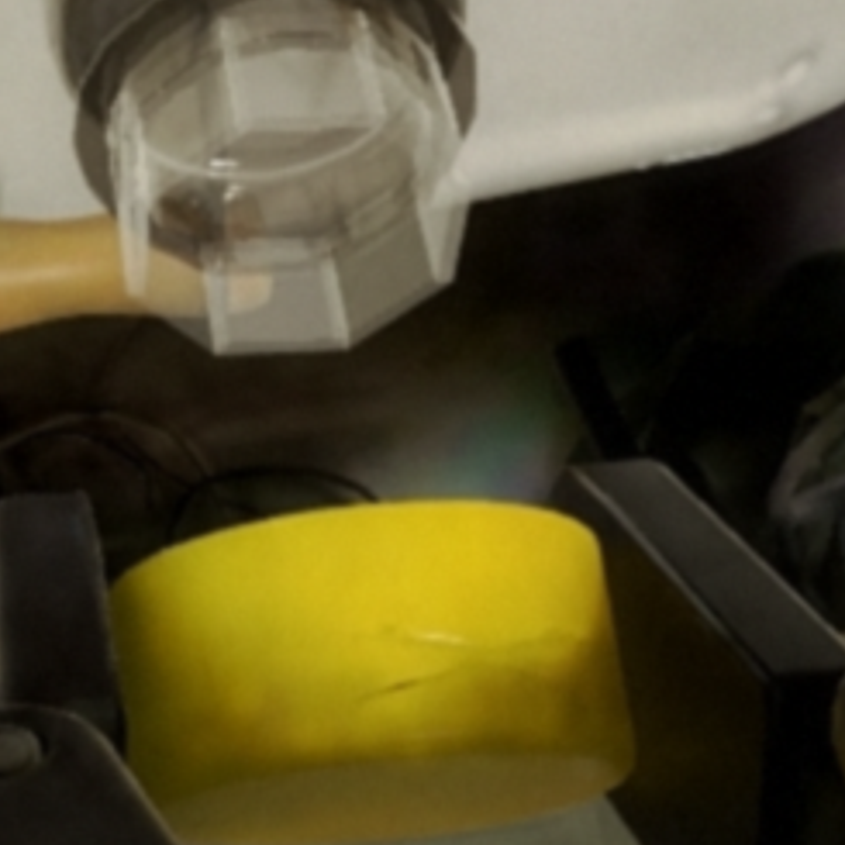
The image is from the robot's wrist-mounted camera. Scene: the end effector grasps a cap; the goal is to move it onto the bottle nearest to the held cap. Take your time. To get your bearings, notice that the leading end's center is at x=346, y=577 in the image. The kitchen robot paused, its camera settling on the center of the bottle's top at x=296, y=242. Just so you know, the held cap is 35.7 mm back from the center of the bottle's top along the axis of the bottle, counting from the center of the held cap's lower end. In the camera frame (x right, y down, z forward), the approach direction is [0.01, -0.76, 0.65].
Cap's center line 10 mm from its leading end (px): x=367, y=715
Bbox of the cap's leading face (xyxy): [104, 497, 595, 642]
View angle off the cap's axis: 74.5°
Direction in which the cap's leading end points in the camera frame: [-0.06, -0.93, 0.36]
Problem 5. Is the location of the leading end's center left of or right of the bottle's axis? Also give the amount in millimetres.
0.6 mm left
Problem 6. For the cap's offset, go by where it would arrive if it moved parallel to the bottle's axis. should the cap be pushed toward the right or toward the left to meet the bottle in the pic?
toward the right
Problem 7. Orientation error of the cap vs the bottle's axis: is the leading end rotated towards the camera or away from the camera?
Towards
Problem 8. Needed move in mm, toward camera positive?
-2.4 mm
